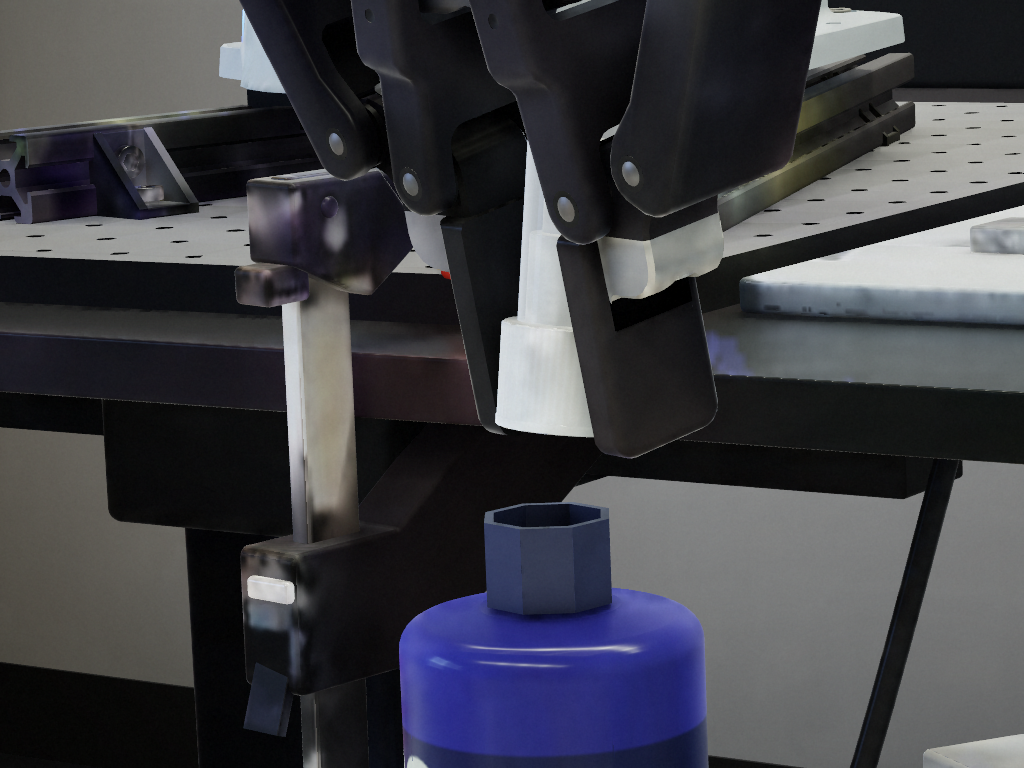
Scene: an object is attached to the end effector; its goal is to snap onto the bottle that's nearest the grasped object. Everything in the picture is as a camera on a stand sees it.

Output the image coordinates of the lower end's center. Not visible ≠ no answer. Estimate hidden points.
[579, 427]
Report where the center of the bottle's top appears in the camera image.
[547, 515]
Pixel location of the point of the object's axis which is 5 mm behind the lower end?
[581, 397]
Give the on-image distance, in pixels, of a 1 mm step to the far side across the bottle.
1.2
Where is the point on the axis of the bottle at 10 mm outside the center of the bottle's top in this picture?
[545, 455]
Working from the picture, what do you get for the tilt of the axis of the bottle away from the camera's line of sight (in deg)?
78.1
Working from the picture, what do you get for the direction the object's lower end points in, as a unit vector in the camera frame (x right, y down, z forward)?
[-0.05, 0.99, 0.10]
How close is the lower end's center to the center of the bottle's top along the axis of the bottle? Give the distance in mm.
15 mm
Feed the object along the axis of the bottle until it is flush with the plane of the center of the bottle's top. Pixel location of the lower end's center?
[582, 517]
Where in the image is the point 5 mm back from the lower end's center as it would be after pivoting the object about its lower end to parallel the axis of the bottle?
[578, 397]
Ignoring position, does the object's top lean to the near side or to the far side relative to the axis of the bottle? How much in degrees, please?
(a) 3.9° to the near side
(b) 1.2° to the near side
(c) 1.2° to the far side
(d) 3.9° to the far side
d
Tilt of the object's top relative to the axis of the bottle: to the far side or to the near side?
far side
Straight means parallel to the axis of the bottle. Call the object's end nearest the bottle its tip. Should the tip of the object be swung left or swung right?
It should be swung right.
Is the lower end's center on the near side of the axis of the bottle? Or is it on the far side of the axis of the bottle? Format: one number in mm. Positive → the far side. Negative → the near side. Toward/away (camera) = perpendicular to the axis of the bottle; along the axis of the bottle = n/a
-3
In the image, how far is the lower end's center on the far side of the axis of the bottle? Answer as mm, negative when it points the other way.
-3
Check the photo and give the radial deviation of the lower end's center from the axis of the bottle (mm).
7
